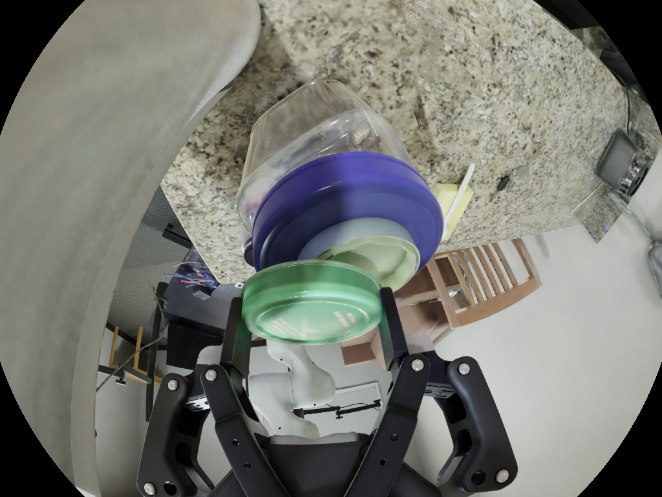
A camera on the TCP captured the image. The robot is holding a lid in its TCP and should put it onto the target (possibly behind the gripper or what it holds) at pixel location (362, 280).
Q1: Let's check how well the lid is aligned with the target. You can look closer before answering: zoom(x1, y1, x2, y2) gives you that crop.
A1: zoom(60, 87, 470, 497)
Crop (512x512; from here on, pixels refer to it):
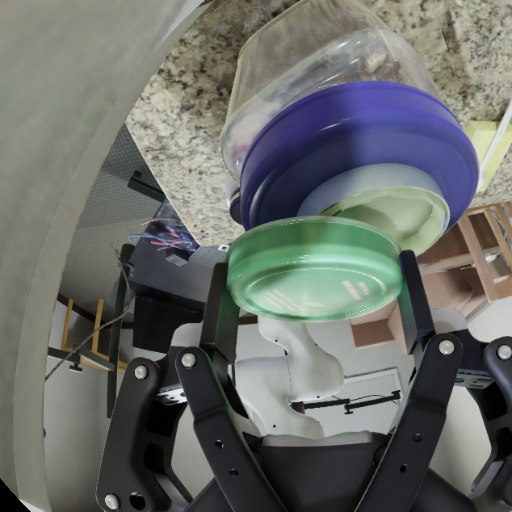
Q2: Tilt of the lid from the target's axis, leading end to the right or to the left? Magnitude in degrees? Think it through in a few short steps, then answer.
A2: Leading end at [314, 266]
10 mm back along its center line: [315, 288]
If it were straight, that would be at [317, 288]
The difference has a component of 2.5 px to the left
At about 2.49 px/mm, that's 2.5 / 2.49 = 1.0 mm
Its back end leans asin(1.0 / 10) = 6° that way, so its leading end points to the right
Answer: 6° right
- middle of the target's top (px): [377, 242]
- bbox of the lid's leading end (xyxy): [225, 214, 401, 297]
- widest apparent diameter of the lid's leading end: 176 px
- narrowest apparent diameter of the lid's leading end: 83 px
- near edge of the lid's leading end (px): [292, 216]
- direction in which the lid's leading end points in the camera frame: [-0.07, -0.78, 0.62]
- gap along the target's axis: 5.8 mm
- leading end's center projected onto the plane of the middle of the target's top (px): [312, 254]
